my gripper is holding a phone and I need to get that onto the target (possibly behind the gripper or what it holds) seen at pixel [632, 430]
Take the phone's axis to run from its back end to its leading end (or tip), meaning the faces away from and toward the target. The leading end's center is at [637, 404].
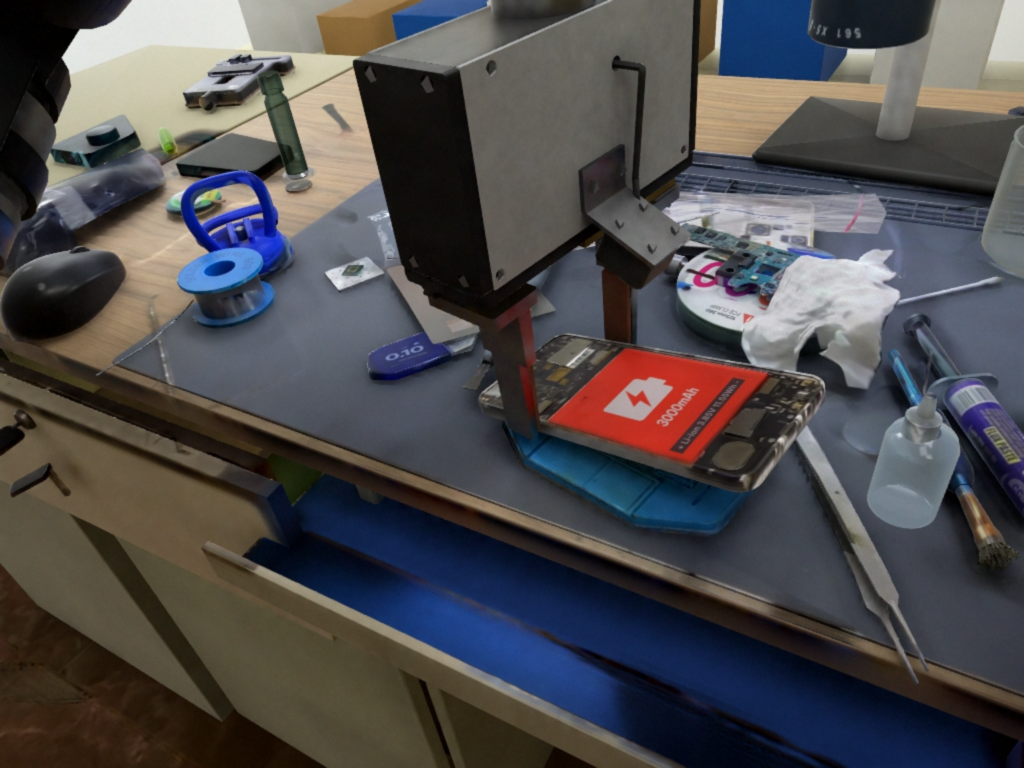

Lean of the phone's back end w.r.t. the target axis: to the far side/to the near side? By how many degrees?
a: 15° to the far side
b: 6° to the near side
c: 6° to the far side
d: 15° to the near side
c

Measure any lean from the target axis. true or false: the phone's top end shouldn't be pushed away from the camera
true

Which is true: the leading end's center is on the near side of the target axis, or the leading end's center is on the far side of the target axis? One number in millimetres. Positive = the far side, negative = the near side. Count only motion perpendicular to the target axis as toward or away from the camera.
-4

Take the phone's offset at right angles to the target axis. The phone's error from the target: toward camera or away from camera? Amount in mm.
Toward camera, 4 mm.

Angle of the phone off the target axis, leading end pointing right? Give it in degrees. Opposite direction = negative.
+10

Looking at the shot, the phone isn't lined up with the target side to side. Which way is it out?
Right

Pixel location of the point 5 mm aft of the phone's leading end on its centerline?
[635, 395]

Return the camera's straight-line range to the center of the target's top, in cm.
37.0 cm

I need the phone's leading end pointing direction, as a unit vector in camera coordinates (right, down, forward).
[0.27, 0.82, 0.50]

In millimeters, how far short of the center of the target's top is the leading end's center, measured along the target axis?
20 mm

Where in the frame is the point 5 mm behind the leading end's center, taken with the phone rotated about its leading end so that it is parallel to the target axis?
[637, 396]

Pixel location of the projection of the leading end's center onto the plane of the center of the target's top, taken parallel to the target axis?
[637, 435]

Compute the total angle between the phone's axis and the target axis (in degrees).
12°
